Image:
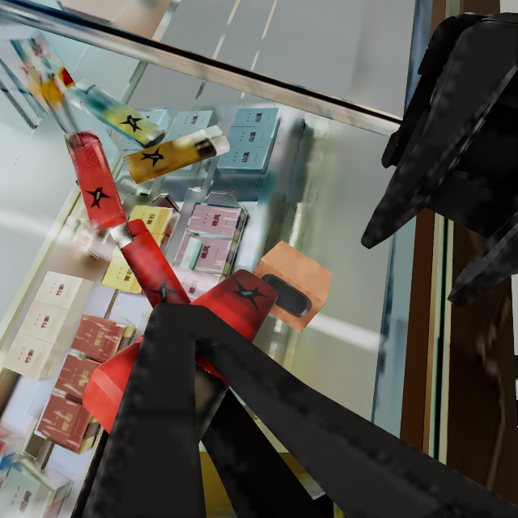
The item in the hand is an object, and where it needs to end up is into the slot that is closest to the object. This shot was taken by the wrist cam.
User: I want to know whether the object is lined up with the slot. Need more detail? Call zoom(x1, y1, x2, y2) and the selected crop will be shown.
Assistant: zoom(170, 200, 350, 380)
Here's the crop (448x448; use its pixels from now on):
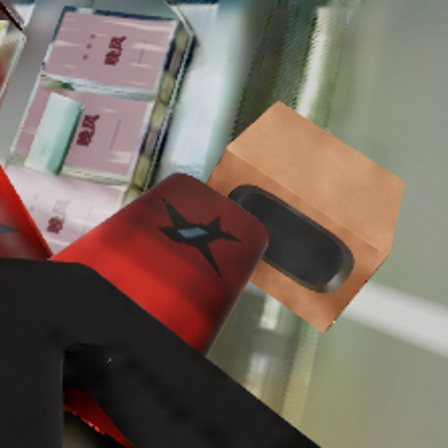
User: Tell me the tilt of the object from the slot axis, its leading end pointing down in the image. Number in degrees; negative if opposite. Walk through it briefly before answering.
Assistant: Leading end at (215, 215)
30 mm back along its center line: (159, 276)
If it were straight, that would be at (143, 296)
The difference has a component of 21.7 px up in the image
At about 5.88 px/mm, that's 21.7 / 5.88 = 3.7 mm
Its back end leans asin(3.7 / 30) = 7° that way, so its leading end points down in the image
=> 7
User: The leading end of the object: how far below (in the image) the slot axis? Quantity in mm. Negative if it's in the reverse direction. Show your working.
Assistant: Leading end at (215, 215), slot at (284, 239)
Gap along the axis ≈ 14.8 mm
Pushed straight in, it lands at (239, 187)
Its miss has a component of 44.8 px up in the image
Scale that way ≈ 4.23 px/mm
Offset = 44.8 / 4.23 = 10.6 mm
=> -10.6
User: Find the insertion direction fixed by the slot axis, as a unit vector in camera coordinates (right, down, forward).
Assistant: [0.35, -0.31, 0.89]
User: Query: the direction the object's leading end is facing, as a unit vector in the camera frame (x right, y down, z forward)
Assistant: [0.26, -0.20, 0.94]
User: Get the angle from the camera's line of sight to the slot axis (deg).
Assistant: 31
